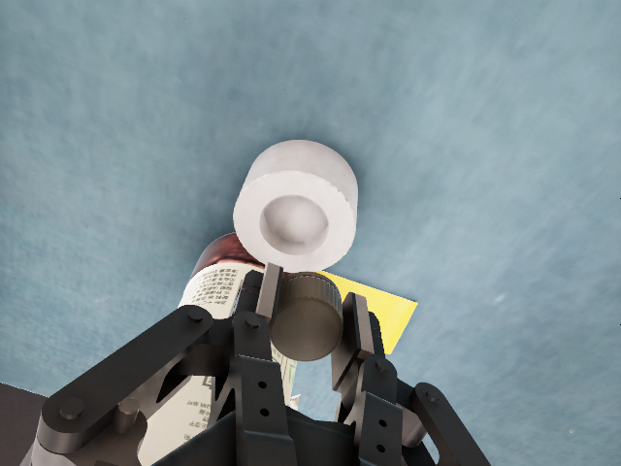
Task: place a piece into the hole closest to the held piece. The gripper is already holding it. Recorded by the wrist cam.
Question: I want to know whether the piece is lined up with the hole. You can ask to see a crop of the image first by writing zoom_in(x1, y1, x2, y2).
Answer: zoom_in(200, 170, 420, 390)
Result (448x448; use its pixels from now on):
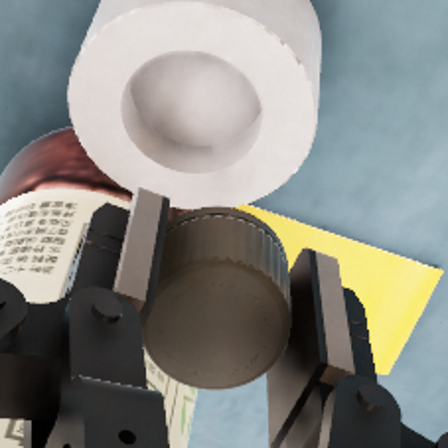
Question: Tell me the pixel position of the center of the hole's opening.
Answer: (191, 114)
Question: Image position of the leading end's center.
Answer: (216, 271)
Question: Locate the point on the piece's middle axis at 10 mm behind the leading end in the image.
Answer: (215, 300)
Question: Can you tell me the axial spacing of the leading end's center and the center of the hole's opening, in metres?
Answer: 0.0311
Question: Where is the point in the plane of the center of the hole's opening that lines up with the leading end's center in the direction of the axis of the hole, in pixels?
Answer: (231, 178)
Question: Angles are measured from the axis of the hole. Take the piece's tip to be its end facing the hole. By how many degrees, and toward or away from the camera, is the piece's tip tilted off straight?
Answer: 10.8 degrees, away from the camera.
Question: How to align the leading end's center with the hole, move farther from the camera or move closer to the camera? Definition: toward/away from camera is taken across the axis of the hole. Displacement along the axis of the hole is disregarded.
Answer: Closer
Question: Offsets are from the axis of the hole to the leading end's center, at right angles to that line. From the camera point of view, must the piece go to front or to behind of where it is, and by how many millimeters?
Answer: To front, 15.4 mm
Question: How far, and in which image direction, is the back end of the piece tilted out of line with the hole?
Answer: 3.6° to the right
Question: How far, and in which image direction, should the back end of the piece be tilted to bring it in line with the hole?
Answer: 3.6° to the left
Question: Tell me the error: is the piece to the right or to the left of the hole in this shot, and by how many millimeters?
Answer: To the right, 11.6 millimeters
